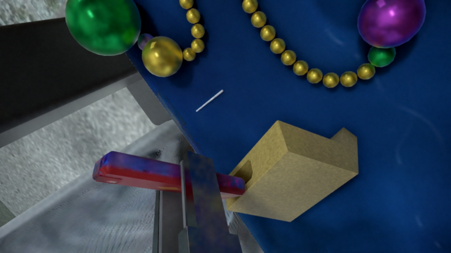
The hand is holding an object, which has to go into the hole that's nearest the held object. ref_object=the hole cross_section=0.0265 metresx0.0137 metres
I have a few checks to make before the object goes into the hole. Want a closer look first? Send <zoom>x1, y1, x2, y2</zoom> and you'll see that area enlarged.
<zoom>30, 23, 260, 253</zoom>
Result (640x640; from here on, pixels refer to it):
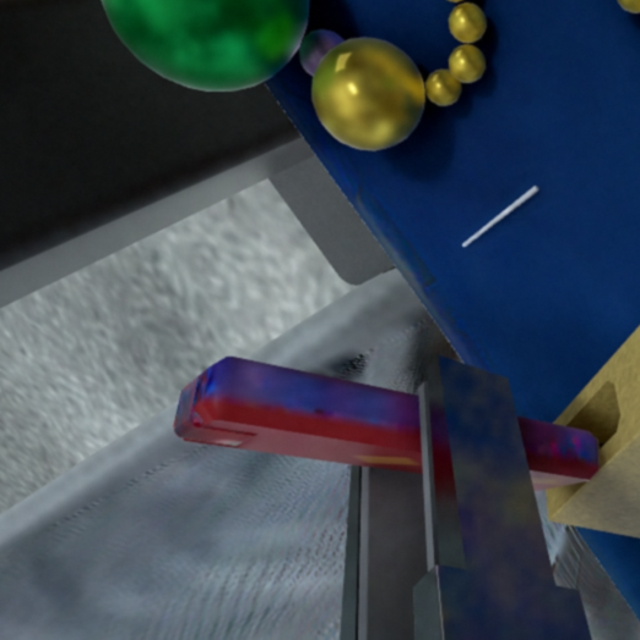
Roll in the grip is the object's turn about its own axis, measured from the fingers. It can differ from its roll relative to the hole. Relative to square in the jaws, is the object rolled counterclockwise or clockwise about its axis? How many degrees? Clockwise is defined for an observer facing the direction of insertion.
25° clockwise
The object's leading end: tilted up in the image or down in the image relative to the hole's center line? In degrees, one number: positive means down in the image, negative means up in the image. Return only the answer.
-2
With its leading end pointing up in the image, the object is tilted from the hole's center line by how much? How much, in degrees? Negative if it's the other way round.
2
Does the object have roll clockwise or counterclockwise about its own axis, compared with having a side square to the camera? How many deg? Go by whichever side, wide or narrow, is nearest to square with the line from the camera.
14° counterclockwise
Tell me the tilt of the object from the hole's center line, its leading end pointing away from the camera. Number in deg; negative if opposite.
11
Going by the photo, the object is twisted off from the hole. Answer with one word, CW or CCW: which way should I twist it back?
CCW
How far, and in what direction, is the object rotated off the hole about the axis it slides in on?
20 degrees clockwise
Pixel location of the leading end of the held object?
(570, 463)
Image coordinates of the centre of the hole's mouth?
(586, 432)
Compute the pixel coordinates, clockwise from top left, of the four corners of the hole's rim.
(612, 374), (622, 426), (560, 488), (555, 438)
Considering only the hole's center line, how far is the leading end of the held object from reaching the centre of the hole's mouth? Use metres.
0.0023 m
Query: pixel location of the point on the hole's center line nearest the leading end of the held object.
(577, 430)
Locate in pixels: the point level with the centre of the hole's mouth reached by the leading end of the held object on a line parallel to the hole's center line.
(578, 465)
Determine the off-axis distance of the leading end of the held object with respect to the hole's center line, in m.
0.0074
